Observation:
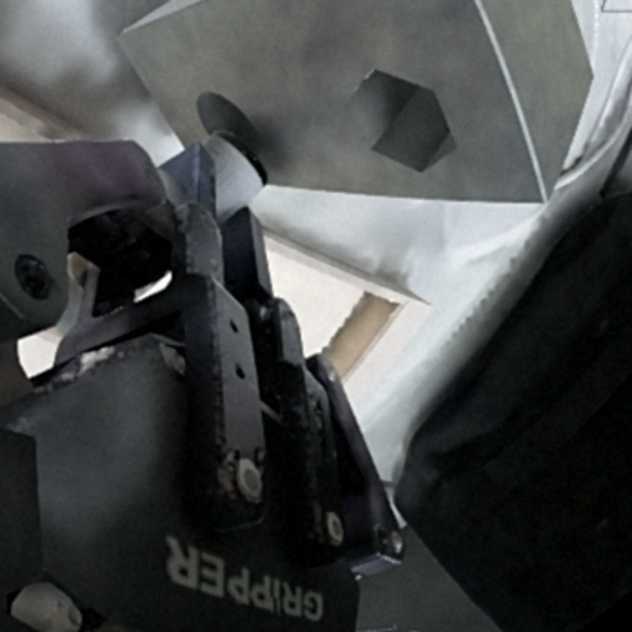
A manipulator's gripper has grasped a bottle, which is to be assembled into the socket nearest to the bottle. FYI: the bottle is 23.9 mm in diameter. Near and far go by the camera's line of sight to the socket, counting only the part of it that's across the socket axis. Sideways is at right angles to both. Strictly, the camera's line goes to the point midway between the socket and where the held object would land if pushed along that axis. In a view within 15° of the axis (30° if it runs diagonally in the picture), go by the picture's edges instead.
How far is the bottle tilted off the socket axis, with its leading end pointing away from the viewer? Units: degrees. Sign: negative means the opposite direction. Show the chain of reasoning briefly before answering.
If it were straight, the bottle would be seen about 64° from end-on
It's seen about 74° from end-on
Its back end leans 74 - 64 = 10° away from the viewer, so its leading end points toward the viewer
=> -10
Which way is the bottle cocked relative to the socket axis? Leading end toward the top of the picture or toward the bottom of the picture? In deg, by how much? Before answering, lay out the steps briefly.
Leading end at (244,155)
50 mm back along its center line: (122,261)
If it were straight, that would be at (121,258)
The difference has a component of 4.3 px toward the bottom of the picture
At about 3.4 px/mm, that's 4.3 / 3.4 = 1.3 mm
Its back end leans asin(1.3 / 50) = 1° that way, so its leading end points toward the top of the picture
=> up, 1 deg
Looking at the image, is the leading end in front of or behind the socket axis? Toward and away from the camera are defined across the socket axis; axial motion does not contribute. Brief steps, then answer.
Leading end at (244,155), socket at (228,129)
Gap along the axis ≈ 3.3 mm
Pushed straight in, it lands at (250,149)
Its miss has a component of 3.6 px toward the viewer
Scale that way ≈ 1.42 px/mm
Offset = 3.6 / 1.42 = 2.5 mm
=> in front
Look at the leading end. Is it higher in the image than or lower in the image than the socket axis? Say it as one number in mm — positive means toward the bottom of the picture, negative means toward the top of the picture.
9.8
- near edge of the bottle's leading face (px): (253,149)
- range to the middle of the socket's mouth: 17.3 cm
